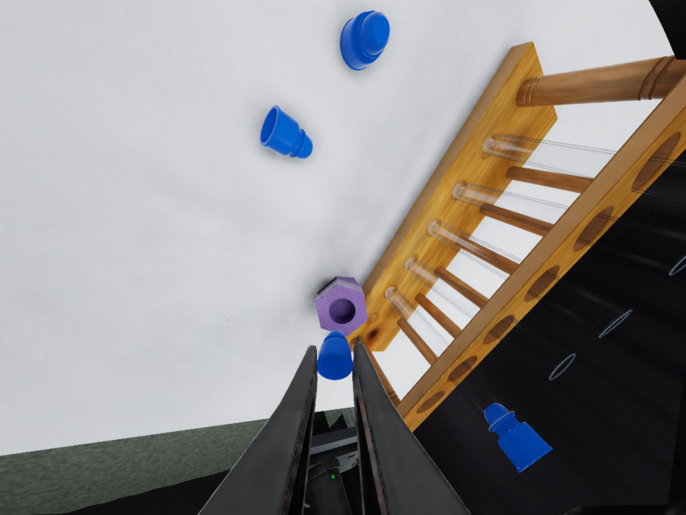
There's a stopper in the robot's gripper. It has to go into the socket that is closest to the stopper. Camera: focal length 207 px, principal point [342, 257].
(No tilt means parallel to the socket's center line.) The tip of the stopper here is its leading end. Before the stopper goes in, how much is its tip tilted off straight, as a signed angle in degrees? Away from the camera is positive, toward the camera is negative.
-11.9°
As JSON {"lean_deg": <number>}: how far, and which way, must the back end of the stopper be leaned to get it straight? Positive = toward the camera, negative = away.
{"lean_deg": 11.9}
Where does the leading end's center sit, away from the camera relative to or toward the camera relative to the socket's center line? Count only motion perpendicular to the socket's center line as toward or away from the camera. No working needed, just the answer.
Away
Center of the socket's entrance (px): [342, 311]
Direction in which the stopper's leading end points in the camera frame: [-0.02, -0.33, 0.94]
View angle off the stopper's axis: 40.0°
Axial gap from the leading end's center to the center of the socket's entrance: 27.3 mm
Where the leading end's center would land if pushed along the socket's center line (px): [336, 315]
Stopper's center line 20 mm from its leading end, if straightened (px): [335, 358]
